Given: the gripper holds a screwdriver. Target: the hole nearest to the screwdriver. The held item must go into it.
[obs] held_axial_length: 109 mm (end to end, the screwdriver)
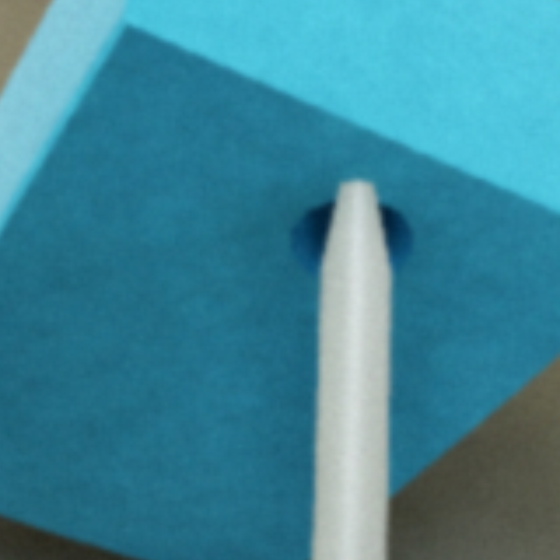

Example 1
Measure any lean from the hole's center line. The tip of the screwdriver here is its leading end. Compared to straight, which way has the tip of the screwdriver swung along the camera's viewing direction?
Toward the camera
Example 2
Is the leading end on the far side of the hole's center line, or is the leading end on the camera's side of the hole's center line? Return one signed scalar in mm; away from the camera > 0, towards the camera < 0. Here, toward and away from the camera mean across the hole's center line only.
-6.6
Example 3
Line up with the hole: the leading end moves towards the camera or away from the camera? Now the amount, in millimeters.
away, 6.6 mm
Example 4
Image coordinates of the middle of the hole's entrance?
(352, 242)
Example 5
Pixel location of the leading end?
(357, 186)
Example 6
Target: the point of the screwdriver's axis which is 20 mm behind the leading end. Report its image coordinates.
(351, 476)
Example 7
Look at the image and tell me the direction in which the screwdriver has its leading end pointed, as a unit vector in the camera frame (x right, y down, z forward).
[0.04, -0.91, 0.41]
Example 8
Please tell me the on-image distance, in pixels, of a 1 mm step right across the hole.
13.7
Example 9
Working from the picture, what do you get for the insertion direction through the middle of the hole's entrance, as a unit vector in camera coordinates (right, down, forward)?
[0.04, -0.64, 0.77]
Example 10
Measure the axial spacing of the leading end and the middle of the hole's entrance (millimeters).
0.7 mm
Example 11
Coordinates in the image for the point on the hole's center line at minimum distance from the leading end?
(352, 249)
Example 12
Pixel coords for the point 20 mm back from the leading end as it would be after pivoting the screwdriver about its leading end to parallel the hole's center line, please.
(359, 427)
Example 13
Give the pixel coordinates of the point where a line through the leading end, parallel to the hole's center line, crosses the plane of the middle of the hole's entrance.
(356, 178)
